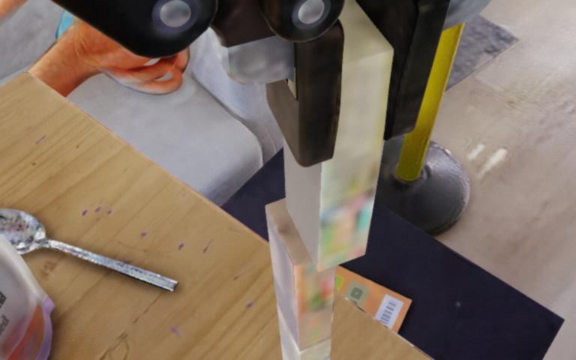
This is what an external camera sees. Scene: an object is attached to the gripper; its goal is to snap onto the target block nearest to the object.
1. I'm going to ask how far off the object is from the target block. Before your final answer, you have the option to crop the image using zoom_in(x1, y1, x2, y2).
zoom_in(250, 90, 520, 360)
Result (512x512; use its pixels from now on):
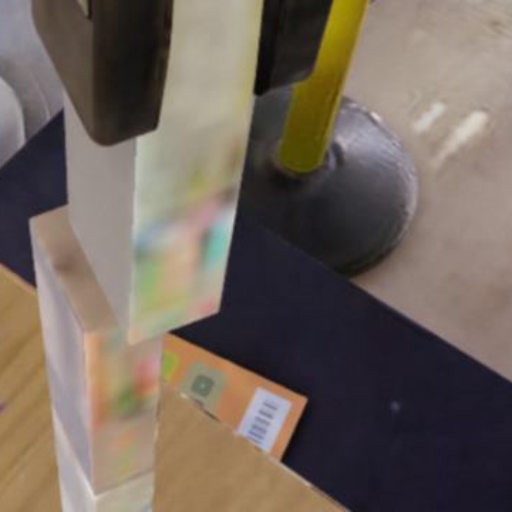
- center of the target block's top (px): (96, 258)
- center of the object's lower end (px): (141, 265)
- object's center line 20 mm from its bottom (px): (145, 189)
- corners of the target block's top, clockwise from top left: (26, 217), (107, 187), (170, 302), (84, 336)
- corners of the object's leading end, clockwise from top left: (67, 220), (152, 190), (220, 313), (129, 347)
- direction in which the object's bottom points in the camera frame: [0.02, 0.60, 0.80]
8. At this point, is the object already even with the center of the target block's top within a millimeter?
no
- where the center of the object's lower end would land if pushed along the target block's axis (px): (140, 296)
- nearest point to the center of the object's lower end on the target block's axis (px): (95, 225)
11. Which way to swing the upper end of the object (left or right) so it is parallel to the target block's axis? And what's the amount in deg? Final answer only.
0 degrees
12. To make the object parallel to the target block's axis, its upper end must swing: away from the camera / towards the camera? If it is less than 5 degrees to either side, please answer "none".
none
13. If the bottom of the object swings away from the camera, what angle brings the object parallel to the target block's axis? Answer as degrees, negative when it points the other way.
+1
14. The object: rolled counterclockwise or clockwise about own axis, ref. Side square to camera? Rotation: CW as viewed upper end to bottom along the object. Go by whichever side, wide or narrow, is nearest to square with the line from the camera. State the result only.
counterclockwise
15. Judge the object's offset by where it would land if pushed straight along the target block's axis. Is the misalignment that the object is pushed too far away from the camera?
No
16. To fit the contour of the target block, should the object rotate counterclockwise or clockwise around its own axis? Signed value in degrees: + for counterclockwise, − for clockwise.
+1
